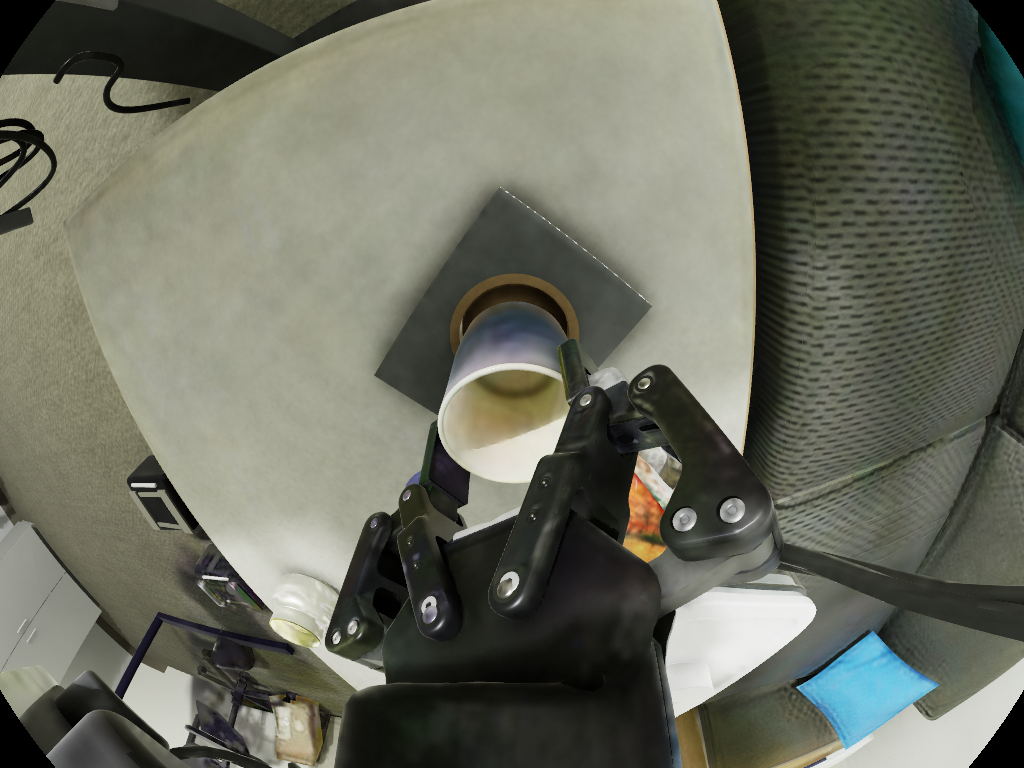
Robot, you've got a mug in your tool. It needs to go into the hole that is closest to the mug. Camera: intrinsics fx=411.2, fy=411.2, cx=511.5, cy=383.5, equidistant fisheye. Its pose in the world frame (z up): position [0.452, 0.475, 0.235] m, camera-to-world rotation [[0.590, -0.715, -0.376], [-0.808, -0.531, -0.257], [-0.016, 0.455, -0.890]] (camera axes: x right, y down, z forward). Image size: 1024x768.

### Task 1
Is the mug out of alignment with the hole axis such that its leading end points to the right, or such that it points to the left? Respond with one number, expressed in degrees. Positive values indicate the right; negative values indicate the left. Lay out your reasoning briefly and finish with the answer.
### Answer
Leading end at [514, 347]
50 mm back along its center line: [515, 406]
If it were straight, that would be at [513, 393]
The difference has a component of 2.2 px to the right
At about 2.39 px/mm, that's 2.2 / 2.39 = 0.9 mm
Its back end leans asin(0.9 / 50) = 1° that way, so its leading end points to the left
Answer: -1
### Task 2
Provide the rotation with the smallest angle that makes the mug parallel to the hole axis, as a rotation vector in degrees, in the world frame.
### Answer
[-5, 5, 0]
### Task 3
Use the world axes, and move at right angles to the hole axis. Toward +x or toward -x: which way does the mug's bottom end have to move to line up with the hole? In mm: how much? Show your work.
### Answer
Move to the right ≈ -0.4 mm, along [0.57, -0.82, 0.00]
Move further from the camera ≈ -0.3 mm, along [-0.82, -0.57, 0.00]
x: -0.4 × 0.57 + -0.3 × -0.82 = 0.0 mm
Answer: 0.0 mm
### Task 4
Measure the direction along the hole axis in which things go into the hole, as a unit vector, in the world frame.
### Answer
[0.00, 0.00, -1.00]
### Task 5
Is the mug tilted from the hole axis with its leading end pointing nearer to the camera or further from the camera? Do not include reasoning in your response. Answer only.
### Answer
Nearer
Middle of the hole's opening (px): [514, 337]
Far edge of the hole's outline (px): [513, 386]
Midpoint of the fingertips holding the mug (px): [509, 390]
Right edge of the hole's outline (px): [569, 339]
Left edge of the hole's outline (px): [459, 336]
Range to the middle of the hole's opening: 22.9 cm
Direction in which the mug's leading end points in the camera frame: [0.00, -0.57, 0.82]
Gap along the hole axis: 14.4 mm
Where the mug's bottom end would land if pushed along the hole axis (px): [515, 338]
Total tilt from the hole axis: 7°
